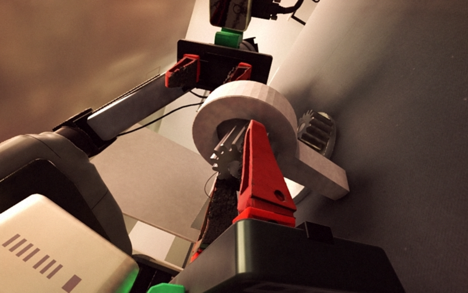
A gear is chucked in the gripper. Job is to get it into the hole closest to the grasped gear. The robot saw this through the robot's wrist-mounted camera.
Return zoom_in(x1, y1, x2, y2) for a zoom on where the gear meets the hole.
zoom_in(190, 70, 340, 220)
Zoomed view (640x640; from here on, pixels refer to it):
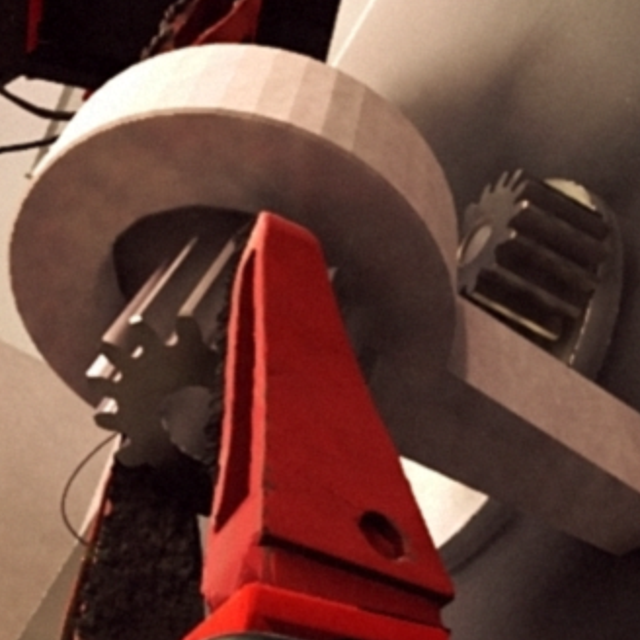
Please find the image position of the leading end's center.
(259, 334)
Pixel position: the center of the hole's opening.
(218, 317)
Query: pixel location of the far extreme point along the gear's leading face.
(232, 415)
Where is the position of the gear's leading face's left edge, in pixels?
(151, 288)
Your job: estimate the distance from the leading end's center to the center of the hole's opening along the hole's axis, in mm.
3.8 mm
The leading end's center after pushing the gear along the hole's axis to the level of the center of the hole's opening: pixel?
(263, 321)
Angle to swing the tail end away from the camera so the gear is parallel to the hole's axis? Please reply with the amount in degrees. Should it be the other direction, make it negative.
+2.4
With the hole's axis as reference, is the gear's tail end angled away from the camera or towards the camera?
Towards
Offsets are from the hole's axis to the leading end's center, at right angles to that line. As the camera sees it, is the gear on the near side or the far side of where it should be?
the near side
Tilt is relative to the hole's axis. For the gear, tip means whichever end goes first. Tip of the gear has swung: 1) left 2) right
2
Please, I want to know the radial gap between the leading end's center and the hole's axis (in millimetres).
8.2 mm
